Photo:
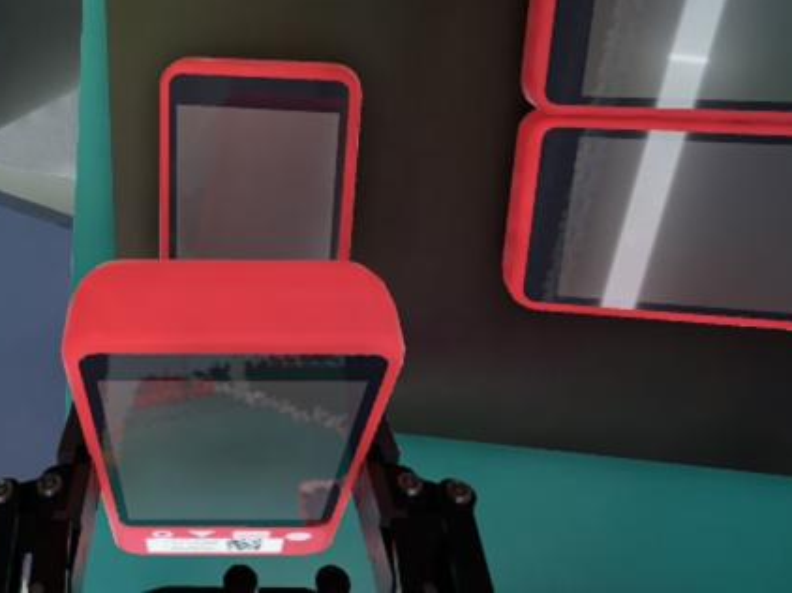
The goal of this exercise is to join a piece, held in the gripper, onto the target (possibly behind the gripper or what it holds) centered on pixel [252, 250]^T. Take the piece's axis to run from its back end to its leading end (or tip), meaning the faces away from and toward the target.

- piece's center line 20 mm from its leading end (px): (227, 473)
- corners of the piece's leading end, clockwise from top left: (87, 253), (375, 254), (312, 477), (131, 477)
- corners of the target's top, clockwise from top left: (158, 62), (362, 71), (336, 421), (160, 400)
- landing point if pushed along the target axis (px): (251, 292)

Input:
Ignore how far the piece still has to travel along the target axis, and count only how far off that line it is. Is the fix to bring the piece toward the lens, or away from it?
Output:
Toward the lens, 15 mm.

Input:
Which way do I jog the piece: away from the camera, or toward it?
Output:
toward

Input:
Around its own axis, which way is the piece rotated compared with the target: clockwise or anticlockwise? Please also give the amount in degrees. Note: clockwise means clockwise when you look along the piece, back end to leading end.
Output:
clockwise, 2.0°

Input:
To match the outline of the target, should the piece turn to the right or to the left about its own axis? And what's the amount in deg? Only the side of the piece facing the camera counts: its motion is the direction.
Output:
left, 2.0°

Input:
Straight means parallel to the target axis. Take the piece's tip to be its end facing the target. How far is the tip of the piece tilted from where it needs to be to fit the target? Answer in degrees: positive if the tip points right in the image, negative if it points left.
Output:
-14.6°

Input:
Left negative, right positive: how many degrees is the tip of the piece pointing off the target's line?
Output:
-14.6°

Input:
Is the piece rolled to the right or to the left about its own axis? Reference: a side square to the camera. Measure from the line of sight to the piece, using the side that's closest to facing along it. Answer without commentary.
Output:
right

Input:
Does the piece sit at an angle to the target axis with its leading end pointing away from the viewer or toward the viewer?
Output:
toward

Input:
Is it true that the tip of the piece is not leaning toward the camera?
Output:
No
